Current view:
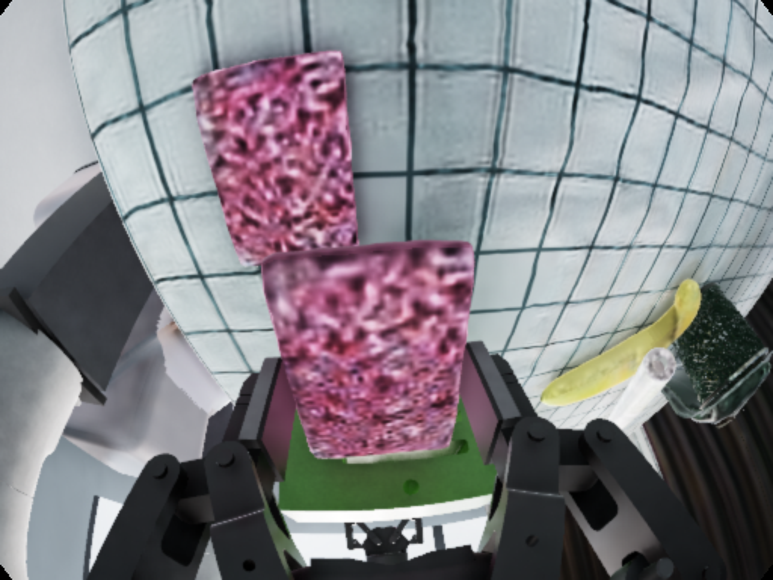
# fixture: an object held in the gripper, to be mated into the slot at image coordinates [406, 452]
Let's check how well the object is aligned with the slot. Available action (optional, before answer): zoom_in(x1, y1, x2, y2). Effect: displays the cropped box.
zoom_in(120, 140, 540, 560)
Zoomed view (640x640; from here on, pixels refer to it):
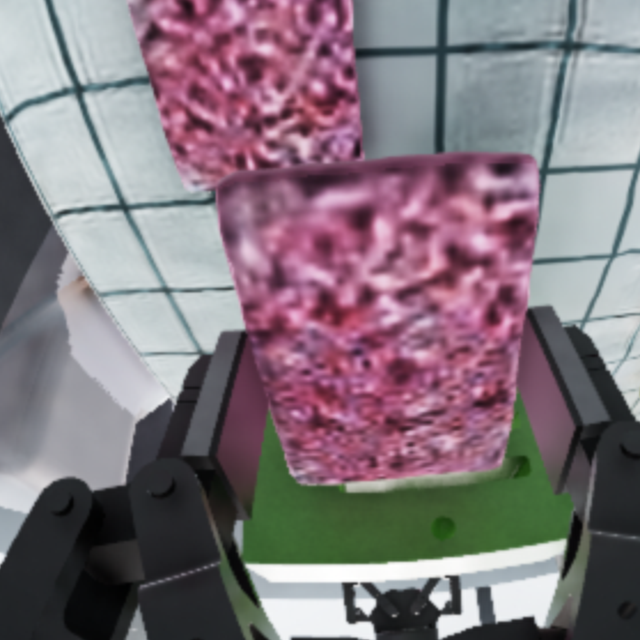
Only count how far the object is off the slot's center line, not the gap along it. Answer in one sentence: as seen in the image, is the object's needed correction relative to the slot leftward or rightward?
Its needed correction is rightward.
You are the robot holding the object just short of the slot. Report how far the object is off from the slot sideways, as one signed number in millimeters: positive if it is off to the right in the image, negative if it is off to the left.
-11 mm
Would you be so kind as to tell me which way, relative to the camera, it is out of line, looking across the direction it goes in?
Toward the camera
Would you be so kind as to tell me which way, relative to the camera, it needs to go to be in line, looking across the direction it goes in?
Away from the camera
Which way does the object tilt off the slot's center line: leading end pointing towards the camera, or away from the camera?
Towards
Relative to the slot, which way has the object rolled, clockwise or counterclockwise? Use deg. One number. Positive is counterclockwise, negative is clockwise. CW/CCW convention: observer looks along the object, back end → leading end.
-0.8
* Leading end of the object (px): [399, 475]
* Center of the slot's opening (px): [436, 476]
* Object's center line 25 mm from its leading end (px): [395, 421]
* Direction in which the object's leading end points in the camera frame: [0.03, 0.89, 0.46]
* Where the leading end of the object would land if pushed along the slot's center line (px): [397, 491]
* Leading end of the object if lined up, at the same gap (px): [442, 458]
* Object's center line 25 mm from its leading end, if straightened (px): [402, 443]
